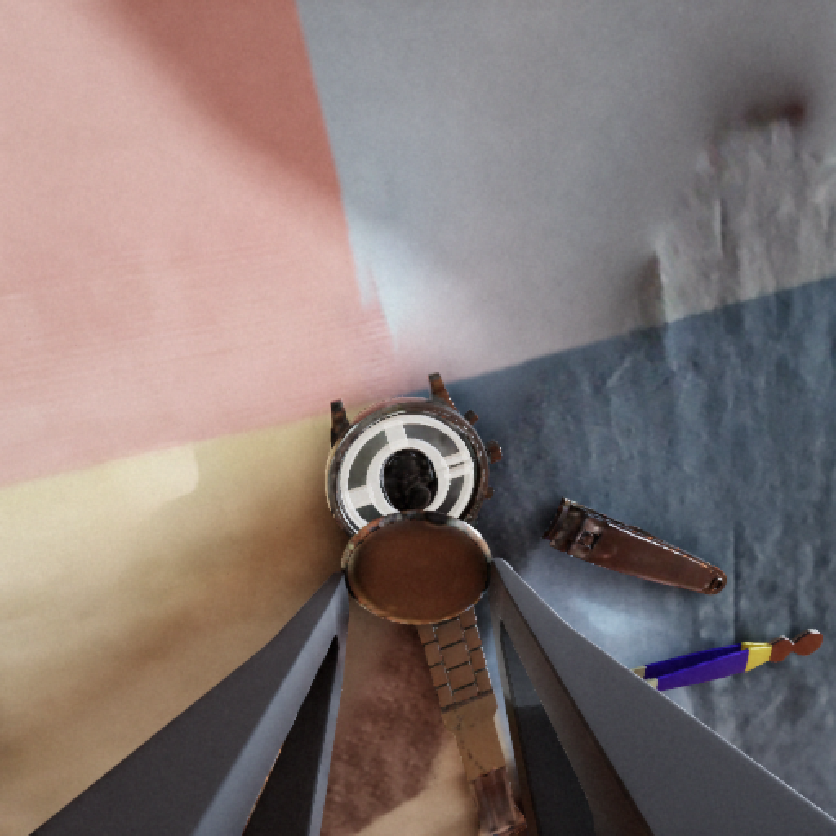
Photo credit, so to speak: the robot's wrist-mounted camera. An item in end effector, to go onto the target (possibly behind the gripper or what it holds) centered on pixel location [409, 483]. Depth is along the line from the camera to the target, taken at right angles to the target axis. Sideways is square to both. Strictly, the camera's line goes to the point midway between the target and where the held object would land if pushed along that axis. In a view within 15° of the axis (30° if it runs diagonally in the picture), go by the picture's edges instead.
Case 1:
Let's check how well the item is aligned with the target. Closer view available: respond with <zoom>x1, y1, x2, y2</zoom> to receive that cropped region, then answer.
<zoom>250, 270, 700, 720</zoom>
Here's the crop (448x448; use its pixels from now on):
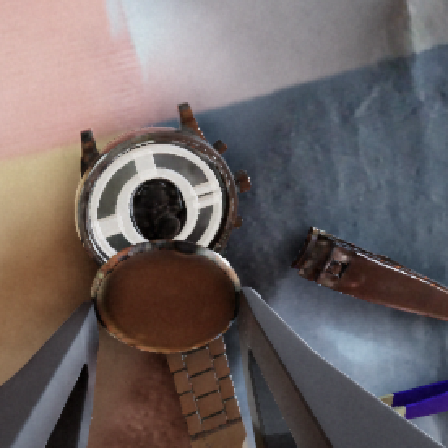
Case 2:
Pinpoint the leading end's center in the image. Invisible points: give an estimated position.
(166, 297)
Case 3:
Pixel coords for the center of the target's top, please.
(159, 212)
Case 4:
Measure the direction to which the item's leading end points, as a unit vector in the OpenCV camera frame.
[0.00, -0.43, 0.90]
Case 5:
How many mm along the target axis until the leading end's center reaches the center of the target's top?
6.4 mm
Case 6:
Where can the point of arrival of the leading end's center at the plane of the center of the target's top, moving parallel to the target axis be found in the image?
(161, 284)
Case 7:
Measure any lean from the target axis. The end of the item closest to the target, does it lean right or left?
It leans right.
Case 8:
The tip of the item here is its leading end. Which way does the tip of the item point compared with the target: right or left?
Right
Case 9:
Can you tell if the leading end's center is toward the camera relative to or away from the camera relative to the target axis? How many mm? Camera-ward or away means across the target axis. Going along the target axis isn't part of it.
Away, 19.9 mm
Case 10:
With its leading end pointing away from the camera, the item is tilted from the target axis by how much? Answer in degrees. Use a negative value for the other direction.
-7.4
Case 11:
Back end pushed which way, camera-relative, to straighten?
Toward the camera.
